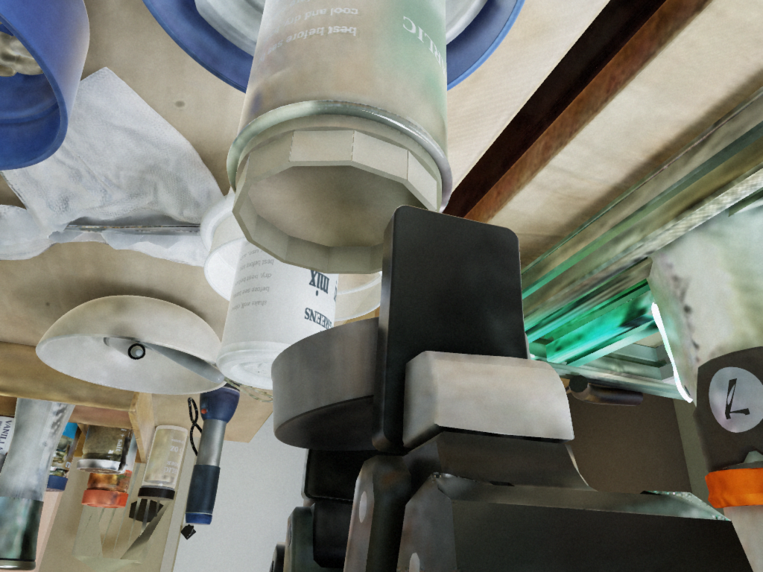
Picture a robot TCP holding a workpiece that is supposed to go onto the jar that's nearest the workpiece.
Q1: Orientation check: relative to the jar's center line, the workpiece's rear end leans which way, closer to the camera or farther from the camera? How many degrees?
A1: Farther, 1°

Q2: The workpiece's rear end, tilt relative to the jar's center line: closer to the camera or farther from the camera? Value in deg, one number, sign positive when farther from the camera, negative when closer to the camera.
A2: 1
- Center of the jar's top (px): [336, 226]
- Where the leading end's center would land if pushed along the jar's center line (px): [403, 239]
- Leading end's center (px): [399, 362]

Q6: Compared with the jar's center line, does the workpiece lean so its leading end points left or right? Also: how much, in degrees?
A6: Left, 9°

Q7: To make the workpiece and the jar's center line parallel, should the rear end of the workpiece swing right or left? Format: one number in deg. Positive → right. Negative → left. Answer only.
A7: -9

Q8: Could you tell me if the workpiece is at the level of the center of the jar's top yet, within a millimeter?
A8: No
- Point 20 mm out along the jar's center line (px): [328, 310]

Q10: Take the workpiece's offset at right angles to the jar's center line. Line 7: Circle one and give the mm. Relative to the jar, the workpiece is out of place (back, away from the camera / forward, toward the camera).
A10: Back, away from the camera, 3.6 mm

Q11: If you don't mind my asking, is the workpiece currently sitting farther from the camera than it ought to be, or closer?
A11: farther
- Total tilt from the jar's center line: 9°
